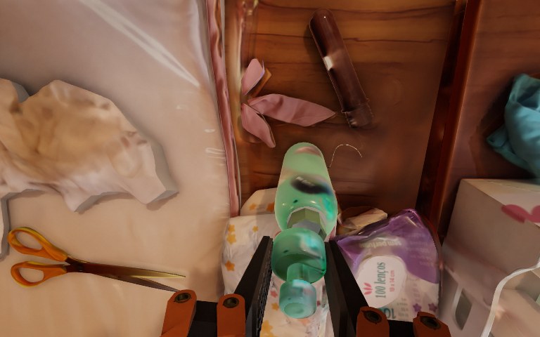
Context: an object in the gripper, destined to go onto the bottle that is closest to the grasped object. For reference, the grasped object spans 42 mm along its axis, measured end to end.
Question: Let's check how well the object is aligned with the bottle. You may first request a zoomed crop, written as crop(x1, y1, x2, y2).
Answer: crop(210, 187, 360, 337)
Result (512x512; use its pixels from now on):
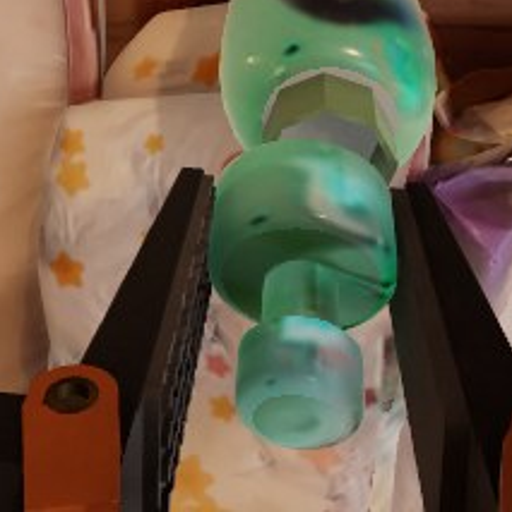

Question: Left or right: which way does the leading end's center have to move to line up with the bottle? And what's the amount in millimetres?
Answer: Right, 5 mm

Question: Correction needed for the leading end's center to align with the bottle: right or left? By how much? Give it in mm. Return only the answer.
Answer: Right, 5 mm

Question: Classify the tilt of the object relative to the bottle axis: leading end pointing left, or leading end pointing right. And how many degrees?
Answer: Right, 1 degree

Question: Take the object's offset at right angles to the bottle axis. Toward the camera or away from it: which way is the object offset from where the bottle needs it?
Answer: Toward

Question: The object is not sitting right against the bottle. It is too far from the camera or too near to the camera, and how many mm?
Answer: Too near to the camera, by 2 mm.

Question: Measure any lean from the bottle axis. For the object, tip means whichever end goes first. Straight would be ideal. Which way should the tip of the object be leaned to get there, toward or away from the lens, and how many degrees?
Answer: Away from the lens, 10°

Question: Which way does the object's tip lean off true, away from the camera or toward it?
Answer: Toward

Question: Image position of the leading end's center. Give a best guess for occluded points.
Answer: (302, 201)

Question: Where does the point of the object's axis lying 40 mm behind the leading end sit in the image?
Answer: (298, 408)

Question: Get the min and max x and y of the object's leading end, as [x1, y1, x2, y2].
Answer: [215, 136, 391, 259]

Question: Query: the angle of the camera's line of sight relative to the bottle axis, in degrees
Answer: 35 degrees

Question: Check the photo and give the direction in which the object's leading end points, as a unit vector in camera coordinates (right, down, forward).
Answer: [0.11, -0.51, 0.85]

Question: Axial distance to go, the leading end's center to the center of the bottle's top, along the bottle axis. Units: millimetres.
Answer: 14 mm

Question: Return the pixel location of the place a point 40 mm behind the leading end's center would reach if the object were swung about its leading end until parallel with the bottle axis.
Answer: (300, 375)

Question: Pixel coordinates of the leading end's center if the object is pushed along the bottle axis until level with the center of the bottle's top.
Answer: (302, 158)
